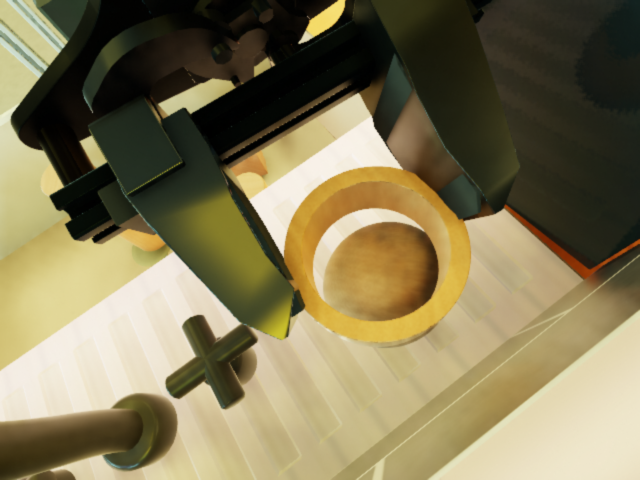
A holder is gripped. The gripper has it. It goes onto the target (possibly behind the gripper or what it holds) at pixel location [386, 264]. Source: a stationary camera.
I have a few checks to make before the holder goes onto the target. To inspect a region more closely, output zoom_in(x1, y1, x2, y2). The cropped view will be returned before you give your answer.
zoom_in(260, 170, 500, 410)
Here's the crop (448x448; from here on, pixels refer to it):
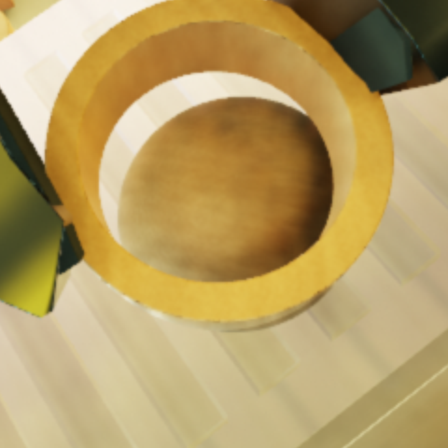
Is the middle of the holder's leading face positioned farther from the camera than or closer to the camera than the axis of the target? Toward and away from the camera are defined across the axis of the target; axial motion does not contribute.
closer
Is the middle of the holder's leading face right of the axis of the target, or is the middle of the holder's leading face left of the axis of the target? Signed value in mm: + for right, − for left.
-3
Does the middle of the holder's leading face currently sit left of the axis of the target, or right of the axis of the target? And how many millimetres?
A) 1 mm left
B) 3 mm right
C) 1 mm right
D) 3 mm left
D
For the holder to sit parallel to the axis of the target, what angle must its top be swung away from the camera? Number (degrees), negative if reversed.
3
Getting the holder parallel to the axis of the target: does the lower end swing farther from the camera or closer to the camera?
closer
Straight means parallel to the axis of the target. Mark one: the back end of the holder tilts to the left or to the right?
right
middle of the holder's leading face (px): (213, 178)
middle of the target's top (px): (236, 176)
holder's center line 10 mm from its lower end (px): (212, 157)
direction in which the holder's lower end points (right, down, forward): [0.14, 0.33, 0.93]
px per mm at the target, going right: 6.8
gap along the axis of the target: 8 mm
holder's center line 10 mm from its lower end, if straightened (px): (209, 153)
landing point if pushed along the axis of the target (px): (215, 194)
